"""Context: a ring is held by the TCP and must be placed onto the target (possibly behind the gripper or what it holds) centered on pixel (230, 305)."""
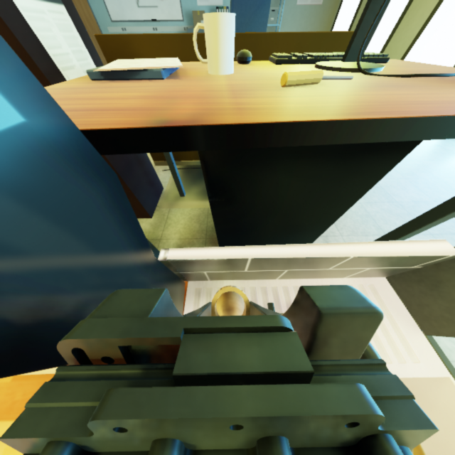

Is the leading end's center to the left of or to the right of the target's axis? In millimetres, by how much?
0 mm
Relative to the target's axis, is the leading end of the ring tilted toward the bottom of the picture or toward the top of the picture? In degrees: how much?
16° up
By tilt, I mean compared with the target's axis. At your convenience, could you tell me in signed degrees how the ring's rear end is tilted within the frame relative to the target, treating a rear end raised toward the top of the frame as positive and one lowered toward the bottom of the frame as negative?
-16°
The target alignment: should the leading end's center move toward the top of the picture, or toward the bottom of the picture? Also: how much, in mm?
0 mm
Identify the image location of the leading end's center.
(230, 305)
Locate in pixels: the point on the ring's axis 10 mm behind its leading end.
(230, 307)
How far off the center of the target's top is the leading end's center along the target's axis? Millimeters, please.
Hard to tell from nearly end-on: probably 7 to 27 mm. A side view would help.
